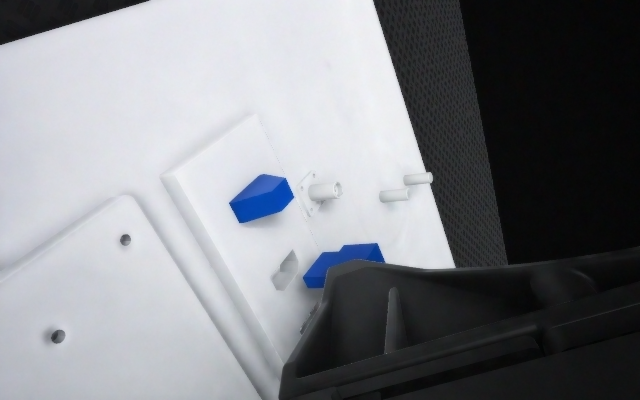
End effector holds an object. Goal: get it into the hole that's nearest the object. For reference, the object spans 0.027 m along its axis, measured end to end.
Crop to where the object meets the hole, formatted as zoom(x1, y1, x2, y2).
zoom(260, 220, 370, 330)
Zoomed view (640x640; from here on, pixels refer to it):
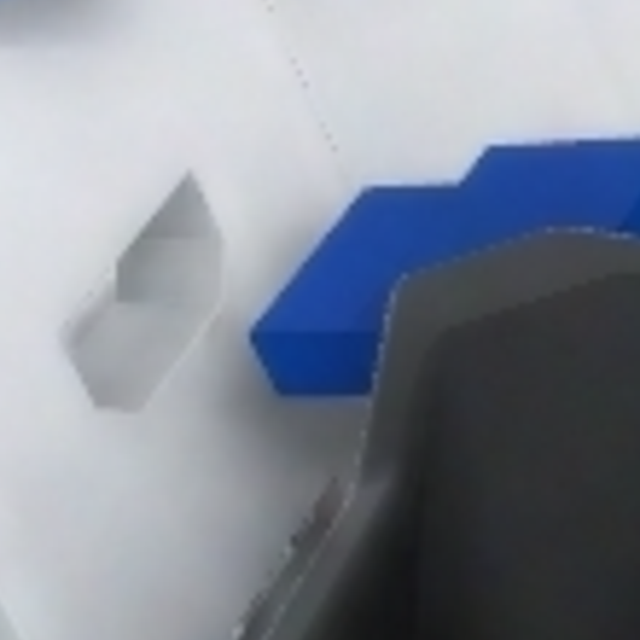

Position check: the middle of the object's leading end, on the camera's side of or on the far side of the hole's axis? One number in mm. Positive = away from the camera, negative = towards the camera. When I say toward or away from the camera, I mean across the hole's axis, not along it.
5.5

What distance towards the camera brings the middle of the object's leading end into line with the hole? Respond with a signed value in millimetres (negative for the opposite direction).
5.5
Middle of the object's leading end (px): (331, 305)
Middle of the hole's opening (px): (156, 303)
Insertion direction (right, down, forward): [-0.82, 0.08, 0.57]
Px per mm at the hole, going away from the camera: 8.8
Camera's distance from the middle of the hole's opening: 19.0 cm
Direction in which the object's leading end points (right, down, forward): [-0.78, 0.11, 0.61]
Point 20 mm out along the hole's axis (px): (384, 307)
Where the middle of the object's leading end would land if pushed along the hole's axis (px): (203, 303)
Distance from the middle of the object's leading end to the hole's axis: 5.5 mm
